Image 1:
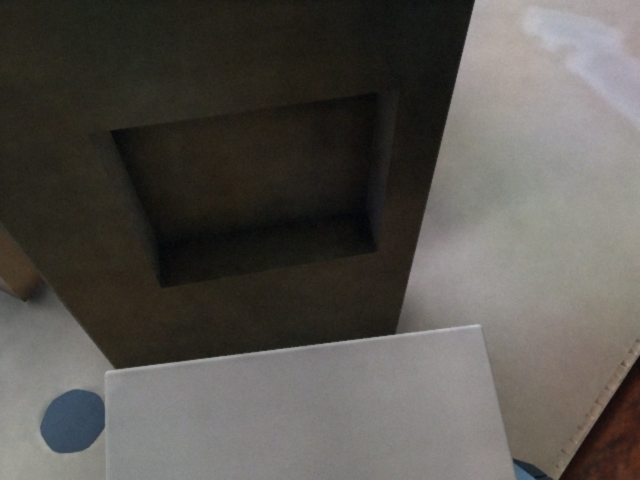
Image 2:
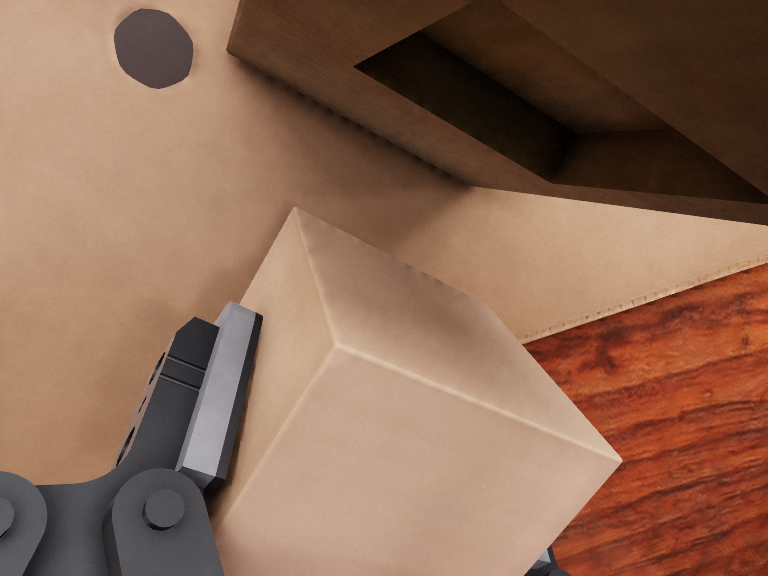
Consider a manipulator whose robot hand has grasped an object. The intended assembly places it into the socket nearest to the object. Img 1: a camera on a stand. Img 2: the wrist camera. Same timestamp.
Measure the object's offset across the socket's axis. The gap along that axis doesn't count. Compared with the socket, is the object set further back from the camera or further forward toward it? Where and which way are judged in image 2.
Further back
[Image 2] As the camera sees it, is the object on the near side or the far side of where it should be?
the far side
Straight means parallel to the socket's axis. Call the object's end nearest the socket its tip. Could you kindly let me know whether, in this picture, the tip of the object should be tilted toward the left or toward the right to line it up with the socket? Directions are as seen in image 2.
The tip should be tilted toward the left.
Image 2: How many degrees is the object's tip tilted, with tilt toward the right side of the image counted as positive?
9°
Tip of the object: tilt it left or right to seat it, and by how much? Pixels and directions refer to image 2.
Left by 9°
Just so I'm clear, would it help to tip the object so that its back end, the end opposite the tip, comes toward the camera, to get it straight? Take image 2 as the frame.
Yes
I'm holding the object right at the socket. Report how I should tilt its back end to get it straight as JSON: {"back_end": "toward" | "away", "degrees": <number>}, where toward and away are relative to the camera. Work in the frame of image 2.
{"back_end": "toward", "degrees": 9}
